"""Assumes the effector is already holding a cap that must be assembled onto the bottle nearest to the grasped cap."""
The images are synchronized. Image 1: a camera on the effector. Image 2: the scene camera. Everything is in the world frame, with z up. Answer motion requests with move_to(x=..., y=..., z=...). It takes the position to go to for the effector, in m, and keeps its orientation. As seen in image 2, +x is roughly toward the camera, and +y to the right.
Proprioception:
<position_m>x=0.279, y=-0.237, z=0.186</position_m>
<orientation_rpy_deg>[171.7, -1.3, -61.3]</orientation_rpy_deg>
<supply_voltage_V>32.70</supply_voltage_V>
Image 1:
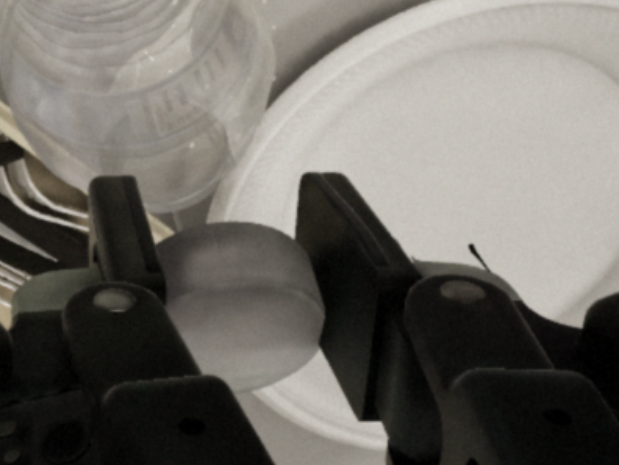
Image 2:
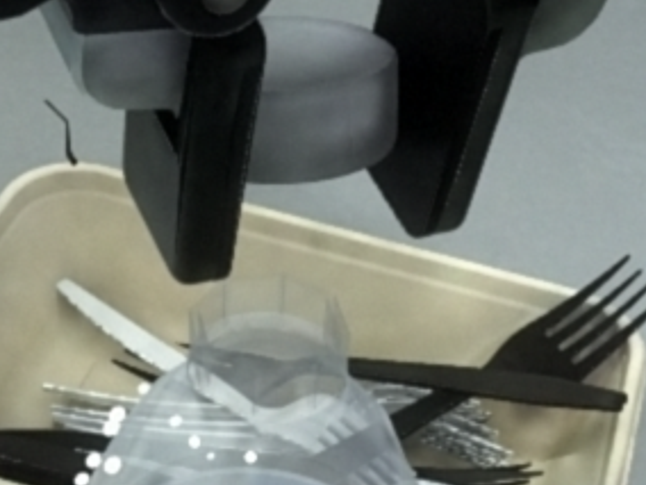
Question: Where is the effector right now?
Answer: x=0.279, y=-0.237, z=0.186

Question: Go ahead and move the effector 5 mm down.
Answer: move_to(x=0.279, y=-0.237, z=0.181)
